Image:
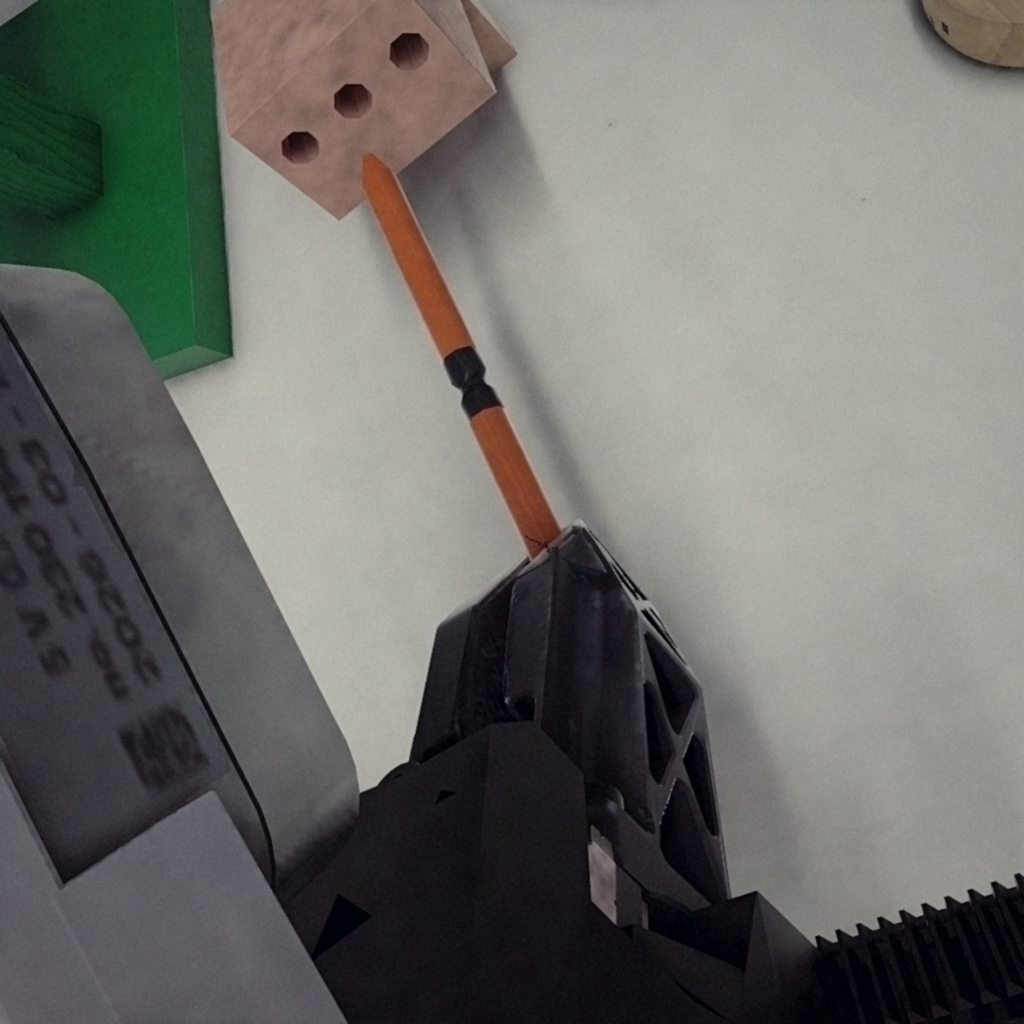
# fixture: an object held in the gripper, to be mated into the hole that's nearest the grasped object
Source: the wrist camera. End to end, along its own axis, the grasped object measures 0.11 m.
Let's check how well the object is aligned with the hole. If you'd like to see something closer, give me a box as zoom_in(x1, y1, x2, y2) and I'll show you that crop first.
zoom_in(200, 0, 490, 290)
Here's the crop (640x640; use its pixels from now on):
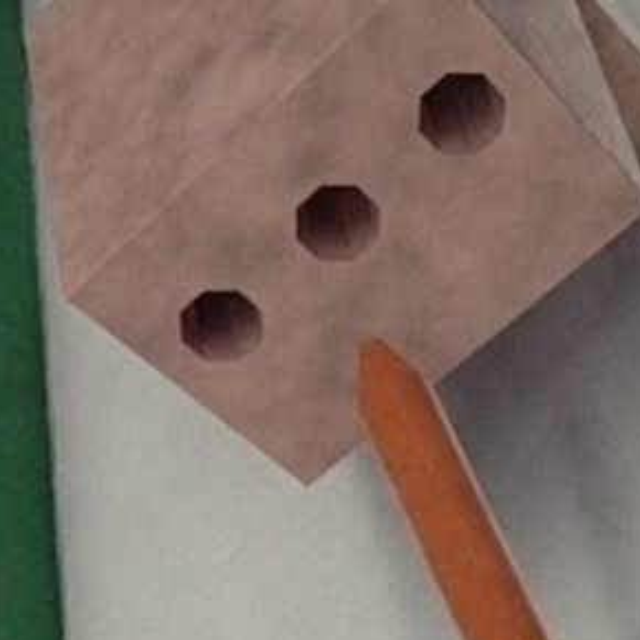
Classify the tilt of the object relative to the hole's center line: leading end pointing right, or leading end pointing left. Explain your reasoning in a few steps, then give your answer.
Leading end at [371, 348]
30 mm back along its center line: [492, 612]
If it were straight, that would be at [432, 581]
The difference has a component of 51.0 px right
At about 11.93 px/mm, that's 51.0 / 11.93 = 4.3 mm
Its rear end leans asin(4.3 / 30) = 8° that way, so its leading end points left
Final answer: Left
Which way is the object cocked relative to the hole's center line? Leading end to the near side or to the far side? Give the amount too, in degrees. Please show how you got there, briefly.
If it were straight, the object would be seen about 38° from end-on
It's seen about 50° from end-on
Its rear end leans 50 - 38 = 12° to the far side, so its leading end points to the near side
Final answer: Near side, 12°
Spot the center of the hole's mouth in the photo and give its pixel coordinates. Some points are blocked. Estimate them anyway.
[338, 223]
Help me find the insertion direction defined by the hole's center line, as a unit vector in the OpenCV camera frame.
[-0.25, -0.83, 0.50]
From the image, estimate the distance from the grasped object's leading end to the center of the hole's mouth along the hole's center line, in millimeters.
18.8 mm
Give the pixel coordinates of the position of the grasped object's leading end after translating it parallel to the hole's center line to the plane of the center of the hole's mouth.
[337, 221]
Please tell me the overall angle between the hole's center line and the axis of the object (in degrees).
14°
